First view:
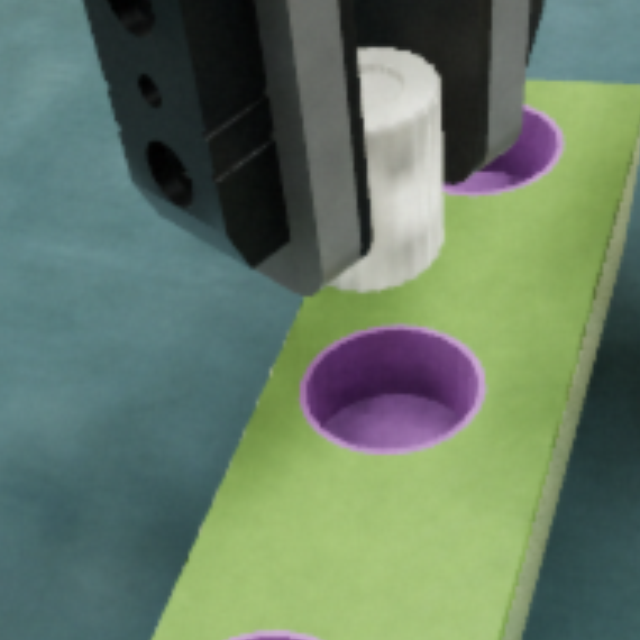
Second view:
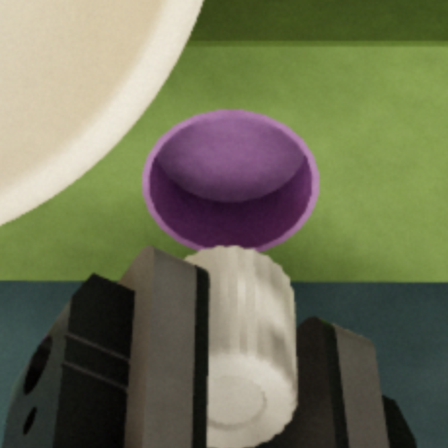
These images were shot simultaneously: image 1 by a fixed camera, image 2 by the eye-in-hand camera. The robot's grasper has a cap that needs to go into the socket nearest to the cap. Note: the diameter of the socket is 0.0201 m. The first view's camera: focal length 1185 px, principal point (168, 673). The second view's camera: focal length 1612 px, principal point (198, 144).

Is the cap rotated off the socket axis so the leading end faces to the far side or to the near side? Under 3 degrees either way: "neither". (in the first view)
neither

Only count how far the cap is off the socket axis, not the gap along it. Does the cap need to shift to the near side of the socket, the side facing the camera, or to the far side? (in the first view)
near

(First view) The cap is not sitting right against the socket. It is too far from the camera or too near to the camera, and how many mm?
Too far from the camera, by 0.9 mm.

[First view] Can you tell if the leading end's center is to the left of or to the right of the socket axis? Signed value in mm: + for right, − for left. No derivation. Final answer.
-2.0

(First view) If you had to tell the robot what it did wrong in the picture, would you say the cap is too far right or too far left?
I'd say it's too far left.

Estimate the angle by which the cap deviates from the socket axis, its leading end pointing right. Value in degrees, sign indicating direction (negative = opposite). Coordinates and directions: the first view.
0

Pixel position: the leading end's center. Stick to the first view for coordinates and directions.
(370, 246)

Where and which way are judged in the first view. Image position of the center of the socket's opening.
(391, 387)

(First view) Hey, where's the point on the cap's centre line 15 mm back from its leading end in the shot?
(365, 115)

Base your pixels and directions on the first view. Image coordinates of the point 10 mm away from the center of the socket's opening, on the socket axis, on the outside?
(390, 320)

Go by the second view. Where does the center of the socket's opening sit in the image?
(230, 184)

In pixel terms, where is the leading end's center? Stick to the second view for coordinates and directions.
(227, 296)

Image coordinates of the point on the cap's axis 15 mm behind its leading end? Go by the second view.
(229, 385)

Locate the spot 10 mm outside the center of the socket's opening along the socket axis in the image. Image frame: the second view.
(230, 232)

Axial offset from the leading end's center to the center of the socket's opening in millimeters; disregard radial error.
19.4 mm

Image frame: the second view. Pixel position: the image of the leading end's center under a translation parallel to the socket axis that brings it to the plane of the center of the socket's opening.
(227, 199)

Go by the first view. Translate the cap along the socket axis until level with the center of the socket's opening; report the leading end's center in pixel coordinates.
(374, 383)

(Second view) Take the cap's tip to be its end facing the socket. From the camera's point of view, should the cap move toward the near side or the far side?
Toward the near side.

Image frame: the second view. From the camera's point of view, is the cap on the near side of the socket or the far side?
The far side.
